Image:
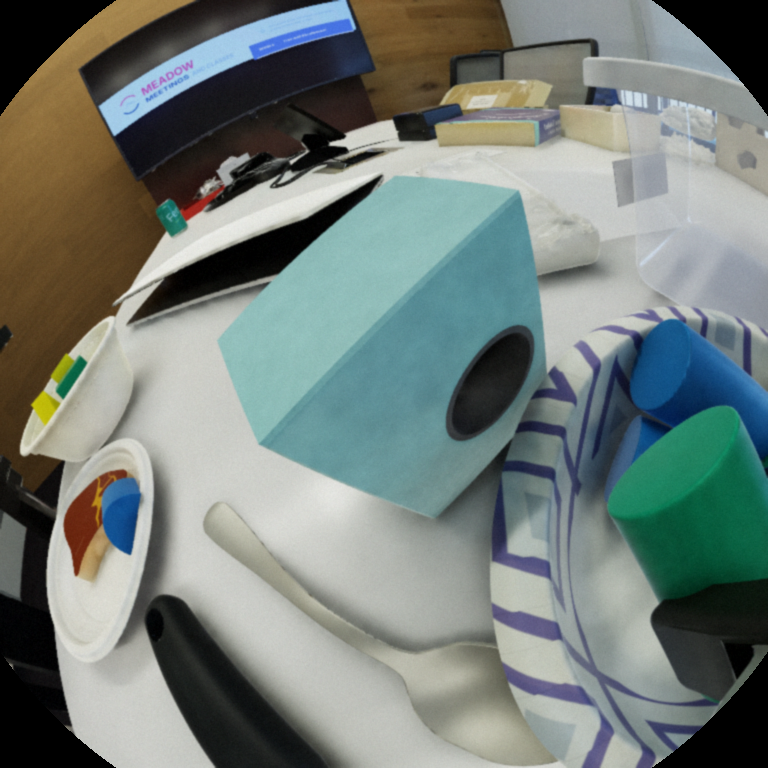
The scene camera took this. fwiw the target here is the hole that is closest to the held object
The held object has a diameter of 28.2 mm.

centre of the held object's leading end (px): [670, 458]
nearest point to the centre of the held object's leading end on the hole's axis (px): [636, 494]

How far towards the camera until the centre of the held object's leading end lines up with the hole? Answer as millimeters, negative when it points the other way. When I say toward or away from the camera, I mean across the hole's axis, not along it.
-12.8

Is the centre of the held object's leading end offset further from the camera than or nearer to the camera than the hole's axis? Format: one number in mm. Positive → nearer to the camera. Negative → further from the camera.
12.8
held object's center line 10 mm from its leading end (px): [694, 502]
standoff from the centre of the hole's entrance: 42.4 mm
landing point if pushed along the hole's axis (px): [494, 339]

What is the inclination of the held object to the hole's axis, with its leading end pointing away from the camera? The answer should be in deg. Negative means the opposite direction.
-15.6

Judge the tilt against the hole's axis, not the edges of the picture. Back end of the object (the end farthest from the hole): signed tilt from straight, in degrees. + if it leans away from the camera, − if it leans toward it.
15.6°
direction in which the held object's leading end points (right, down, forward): [-0.53, -0.77, 0.34]
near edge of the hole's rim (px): [468, 373]
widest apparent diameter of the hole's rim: 118 px
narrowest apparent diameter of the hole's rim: 50 px
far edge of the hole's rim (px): [513, 396]

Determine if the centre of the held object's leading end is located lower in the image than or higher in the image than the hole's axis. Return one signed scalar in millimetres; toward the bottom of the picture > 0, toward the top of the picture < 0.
-9.1

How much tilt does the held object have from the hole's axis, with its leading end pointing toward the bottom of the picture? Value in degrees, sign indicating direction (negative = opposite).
-17.7

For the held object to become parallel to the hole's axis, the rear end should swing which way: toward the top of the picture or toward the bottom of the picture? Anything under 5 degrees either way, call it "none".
up
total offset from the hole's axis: 15.7 mm
